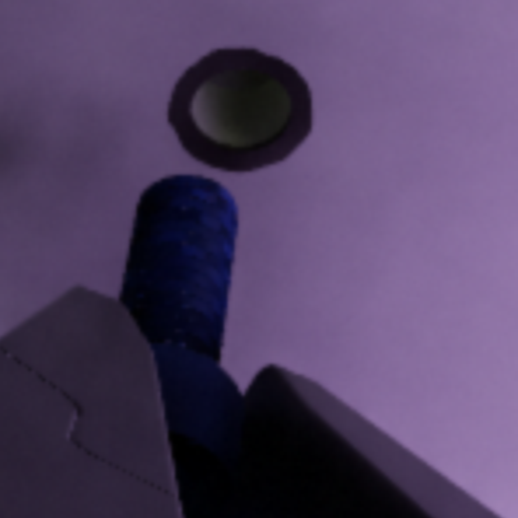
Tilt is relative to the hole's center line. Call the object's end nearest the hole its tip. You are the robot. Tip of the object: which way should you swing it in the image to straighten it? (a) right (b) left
b

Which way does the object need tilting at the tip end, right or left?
Left

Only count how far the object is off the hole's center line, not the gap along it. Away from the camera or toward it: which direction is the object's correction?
Away from the camera.

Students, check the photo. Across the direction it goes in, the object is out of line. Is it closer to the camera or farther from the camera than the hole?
Closer

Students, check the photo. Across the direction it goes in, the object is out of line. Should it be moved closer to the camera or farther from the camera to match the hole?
Farther

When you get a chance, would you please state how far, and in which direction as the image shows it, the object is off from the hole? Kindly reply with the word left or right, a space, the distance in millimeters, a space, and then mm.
left 4.6 mm

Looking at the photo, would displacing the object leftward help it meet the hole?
No

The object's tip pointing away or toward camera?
toward

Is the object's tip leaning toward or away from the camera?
It's leaning toward the camera.

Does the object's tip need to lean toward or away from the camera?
It needs to lean away from the camera.
